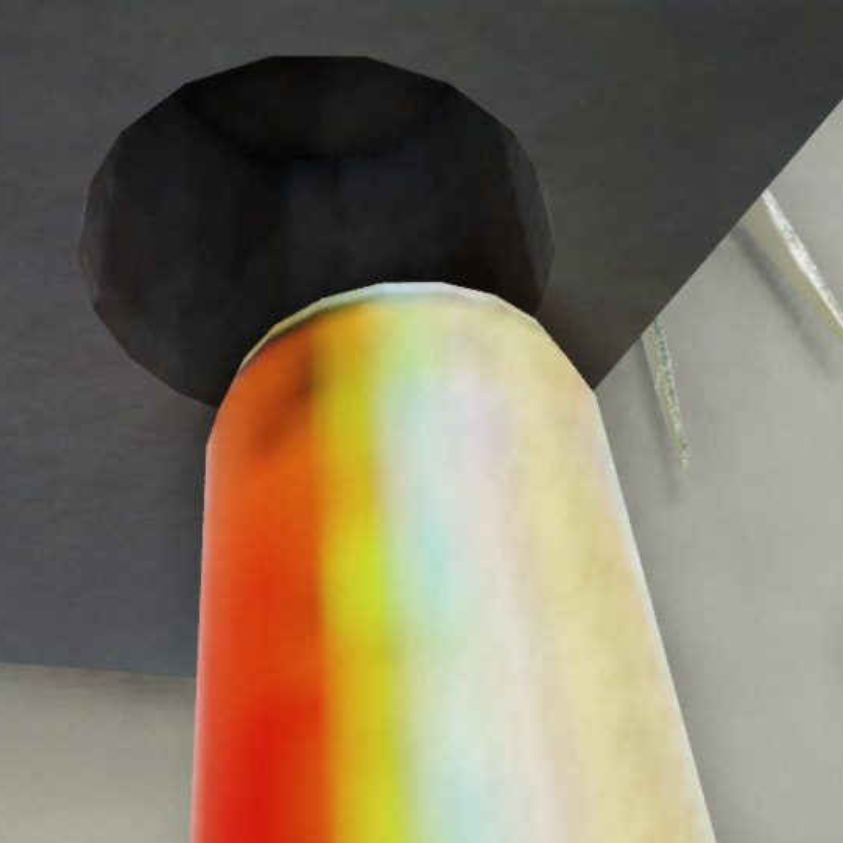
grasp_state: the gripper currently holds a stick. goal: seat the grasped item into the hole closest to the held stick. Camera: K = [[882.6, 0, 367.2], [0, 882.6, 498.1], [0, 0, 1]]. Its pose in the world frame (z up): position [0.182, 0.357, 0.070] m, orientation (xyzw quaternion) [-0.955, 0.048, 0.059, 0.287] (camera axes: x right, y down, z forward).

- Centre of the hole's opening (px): (320, 280)
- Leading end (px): (398, 405)
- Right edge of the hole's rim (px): (554, 262)
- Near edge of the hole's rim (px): (293, 53)
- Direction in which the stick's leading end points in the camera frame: [-0.07, -0.83, 0.55]
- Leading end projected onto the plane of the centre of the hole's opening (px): (396, 389)
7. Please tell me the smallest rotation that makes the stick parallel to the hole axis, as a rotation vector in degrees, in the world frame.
[0, 0, 0]
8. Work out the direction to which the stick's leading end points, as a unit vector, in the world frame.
[-0.01, 1.00, 0.01]
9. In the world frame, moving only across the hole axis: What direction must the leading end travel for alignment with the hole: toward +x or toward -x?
-x
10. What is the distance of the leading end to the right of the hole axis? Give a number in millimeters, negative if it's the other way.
2.9
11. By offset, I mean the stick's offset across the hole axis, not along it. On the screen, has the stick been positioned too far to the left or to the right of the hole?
It has been positioned too far to the right.
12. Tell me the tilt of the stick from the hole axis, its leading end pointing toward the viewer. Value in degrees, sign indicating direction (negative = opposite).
0
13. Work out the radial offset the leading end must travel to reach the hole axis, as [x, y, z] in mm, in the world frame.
[-2.2, 0.0, 7.2]
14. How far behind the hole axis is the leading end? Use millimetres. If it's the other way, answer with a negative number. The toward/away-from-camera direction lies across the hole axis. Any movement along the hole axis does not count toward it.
7.0
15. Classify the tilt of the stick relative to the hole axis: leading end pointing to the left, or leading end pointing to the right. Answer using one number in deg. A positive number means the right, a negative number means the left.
0
